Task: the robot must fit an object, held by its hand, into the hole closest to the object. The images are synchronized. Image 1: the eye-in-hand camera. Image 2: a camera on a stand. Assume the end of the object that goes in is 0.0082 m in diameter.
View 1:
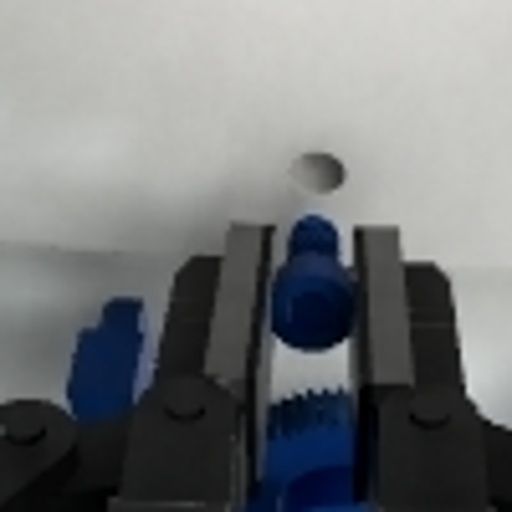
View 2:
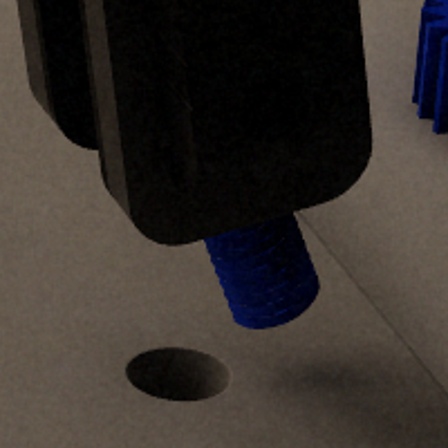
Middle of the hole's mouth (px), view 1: (317, 174)
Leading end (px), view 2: (276, 299)
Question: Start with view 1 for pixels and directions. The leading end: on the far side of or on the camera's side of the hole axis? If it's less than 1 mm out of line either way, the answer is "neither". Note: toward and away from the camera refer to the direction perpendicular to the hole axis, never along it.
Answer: Far side
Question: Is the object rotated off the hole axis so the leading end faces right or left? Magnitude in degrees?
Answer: Left, 1°
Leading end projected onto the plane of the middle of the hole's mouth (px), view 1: (316, 212)
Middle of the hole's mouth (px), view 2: (178, 373)
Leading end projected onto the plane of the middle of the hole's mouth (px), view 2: (271, 360)
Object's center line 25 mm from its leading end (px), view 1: (312, 305)
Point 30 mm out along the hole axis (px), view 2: (202, 68)
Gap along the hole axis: 6.1 mm
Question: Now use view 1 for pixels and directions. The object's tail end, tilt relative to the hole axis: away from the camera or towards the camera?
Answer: Towards
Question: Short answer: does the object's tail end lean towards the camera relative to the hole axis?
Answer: Yes
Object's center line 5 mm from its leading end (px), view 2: (259, 255)
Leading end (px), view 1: (314, 238)
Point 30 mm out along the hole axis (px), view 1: (307, 312)
